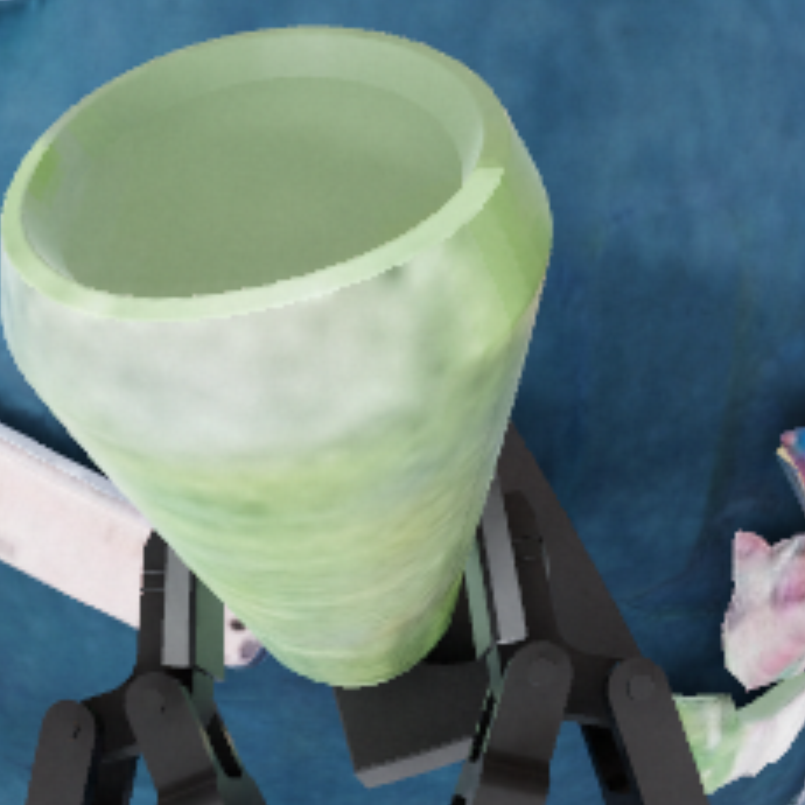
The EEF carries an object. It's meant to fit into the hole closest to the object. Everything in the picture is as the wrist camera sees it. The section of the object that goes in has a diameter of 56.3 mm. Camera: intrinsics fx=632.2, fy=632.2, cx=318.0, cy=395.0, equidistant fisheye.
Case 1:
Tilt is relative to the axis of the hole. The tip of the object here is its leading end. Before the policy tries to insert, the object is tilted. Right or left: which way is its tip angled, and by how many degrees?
Left, 3 degrees

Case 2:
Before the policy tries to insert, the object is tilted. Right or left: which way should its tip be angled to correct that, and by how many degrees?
Right, 3 degrees

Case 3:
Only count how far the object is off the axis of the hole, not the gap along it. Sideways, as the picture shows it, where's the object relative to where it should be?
Too far left

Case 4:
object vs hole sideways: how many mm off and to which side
28.3 mm, left

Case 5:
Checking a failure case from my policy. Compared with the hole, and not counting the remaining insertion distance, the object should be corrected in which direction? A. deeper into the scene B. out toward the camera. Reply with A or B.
A

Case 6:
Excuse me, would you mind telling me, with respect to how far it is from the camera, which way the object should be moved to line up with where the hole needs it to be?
Farther from the camera

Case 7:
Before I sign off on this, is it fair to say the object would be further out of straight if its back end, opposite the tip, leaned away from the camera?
No

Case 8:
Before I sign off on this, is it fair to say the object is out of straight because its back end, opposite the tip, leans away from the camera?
No
